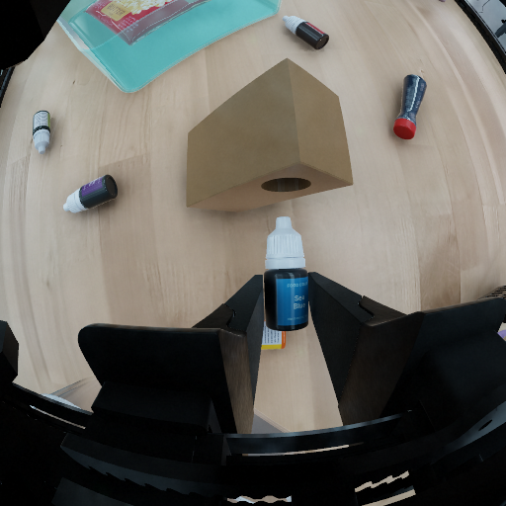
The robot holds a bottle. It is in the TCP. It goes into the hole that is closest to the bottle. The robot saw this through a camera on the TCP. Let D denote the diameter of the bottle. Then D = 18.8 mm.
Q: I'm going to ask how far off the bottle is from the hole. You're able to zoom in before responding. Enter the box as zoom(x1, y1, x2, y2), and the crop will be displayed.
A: zoom(170, 130, 430, 390)
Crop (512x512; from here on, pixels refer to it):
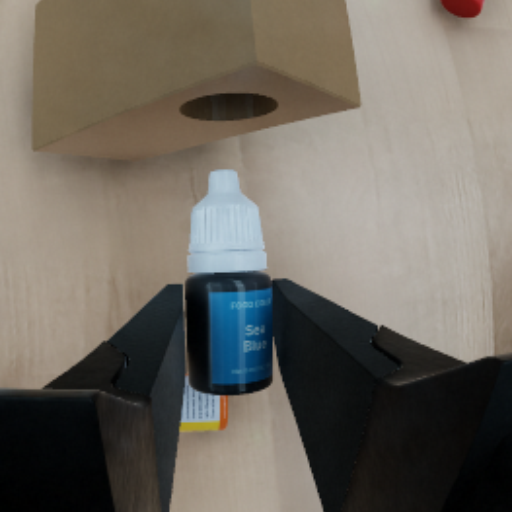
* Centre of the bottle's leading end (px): [223, 171]
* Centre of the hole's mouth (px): [228, 108]
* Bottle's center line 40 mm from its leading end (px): [230, 354]
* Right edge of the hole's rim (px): [278, 105]
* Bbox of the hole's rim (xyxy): [178, 92, 278, 120]
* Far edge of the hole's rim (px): [229, 120]
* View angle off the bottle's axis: 81°
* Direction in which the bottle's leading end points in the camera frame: [-0.04, -1.00, 0.02]
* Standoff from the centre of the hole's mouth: 13.3 mm
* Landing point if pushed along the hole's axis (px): [219, 112]
